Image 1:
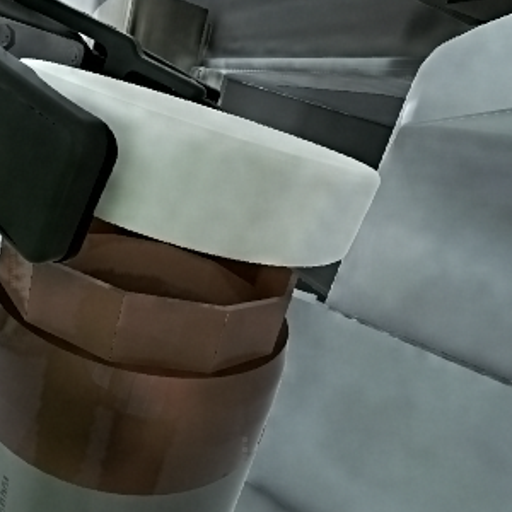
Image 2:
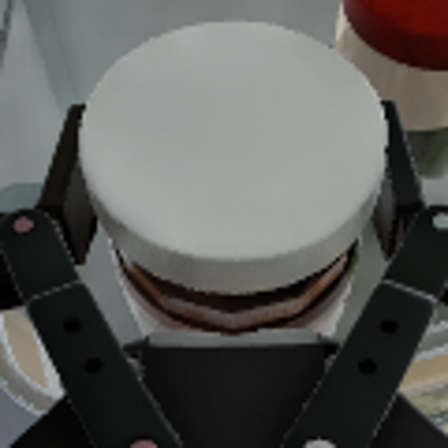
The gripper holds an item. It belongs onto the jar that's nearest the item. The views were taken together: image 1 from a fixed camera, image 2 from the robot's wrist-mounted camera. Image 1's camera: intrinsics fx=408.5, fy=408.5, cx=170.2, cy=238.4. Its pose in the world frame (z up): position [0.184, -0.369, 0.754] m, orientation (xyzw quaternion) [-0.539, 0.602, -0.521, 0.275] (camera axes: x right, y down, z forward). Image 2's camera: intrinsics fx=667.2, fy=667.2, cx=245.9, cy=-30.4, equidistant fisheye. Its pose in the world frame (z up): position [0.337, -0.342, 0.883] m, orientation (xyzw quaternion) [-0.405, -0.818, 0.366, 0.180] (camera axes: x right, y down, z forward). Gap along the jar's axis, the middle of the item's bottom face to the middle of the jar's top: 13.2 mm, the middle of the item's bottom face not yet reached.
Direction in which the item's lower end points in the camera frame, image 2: [-0.01, 0.79, 0.61]
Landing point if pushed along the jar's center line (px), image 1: (166, 239)
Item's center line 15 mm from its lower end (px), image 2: (233, 124)
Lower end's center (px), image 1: (179, 184)
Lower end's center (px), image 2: (233, 162)
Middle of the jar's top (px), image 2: (234, 195)

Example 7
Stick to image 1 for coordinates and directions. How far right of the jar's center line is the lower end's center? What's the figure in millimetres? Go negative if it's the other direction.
2

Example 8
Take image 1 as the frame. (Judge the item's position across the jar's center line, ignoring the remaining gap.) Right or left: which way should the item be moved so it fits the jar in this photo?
left

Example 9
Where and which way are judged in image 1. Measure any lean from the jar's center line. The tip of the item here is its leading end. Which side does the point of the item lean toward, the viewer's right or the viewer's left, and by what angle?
The viewer's left, 3.4°

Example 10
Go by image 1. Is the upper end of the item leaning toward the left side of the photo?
No
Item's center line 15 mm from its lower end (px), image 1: (200, 116)
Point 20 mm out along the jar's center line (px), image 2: (232, 156)
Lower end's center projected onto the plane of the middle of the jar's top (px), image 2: (234, 187)
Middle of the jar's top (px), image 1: (157, 235)

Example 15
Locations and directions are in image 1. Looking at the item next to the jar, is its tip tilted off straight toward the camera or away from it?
Its tip is tilted off away from the camera.

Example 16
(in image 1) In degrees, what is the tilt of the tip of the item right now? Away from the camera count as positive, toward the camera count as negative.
+2.8°
